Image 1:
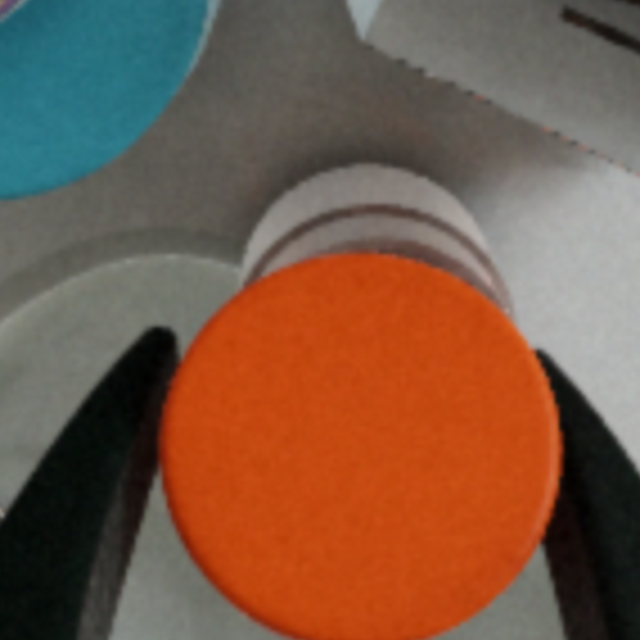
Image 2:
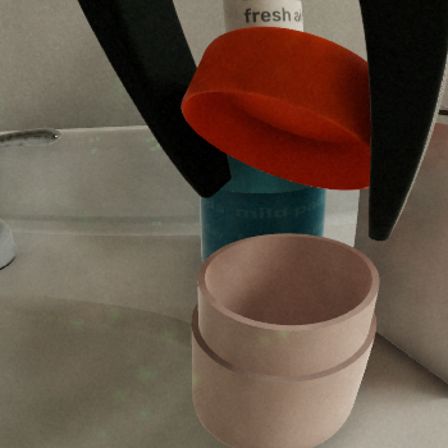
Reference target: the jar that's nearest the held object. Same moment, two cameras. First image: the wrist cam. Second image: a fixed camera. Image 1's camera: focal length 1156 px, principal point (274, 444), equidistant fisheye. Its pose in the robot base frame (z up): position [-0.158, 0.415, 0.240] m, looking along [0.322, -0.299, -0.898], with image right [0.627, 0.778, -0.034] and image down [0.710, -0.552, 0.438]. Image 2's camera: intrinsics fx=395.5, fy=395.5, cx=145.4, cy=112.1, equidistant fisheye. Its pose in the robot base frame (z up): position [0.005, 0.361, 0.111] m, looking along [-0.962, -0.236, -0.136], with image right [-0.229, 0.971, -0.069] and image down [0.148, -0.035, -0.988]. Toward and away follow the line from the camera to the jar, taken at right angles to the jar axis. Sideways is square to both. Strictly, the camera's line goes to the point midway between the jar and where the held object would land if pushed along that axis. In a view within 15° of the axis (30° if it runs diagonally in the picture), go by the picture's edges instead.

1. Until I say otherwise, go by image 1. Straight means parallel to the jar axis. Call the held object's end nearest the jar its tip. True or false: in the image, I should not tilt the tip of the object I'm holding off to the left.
True
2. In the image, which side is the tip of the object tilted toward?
Left
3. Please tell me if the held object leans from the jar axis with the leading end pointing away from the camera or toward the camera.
away
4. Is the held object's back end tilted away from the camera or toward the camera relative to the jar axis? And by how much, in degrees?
toward, 38°
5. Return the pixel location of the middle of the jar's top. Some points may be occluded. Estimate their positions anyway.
(377, 376)
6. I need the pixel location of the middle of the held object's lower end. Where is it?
(357, 467)
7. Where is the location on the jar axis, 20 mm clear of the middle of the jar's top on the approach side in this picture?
(383, 425)
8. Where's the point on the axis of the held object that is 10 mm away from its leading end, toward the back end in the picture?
(359, 453)
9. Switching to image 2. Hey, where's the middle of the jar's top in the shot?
(289, 272)
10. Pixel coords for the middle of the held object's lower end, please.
(279, 148)
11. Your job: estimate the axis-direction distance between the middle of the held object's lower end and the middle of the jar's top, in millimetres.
35 mm
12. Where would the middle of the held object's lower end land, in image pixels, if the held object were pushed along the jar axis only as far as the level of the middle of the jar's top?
(275, 268)
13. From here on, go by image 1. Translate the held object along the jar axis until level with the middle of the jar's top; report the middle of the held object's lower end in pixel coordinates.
(351, 376)
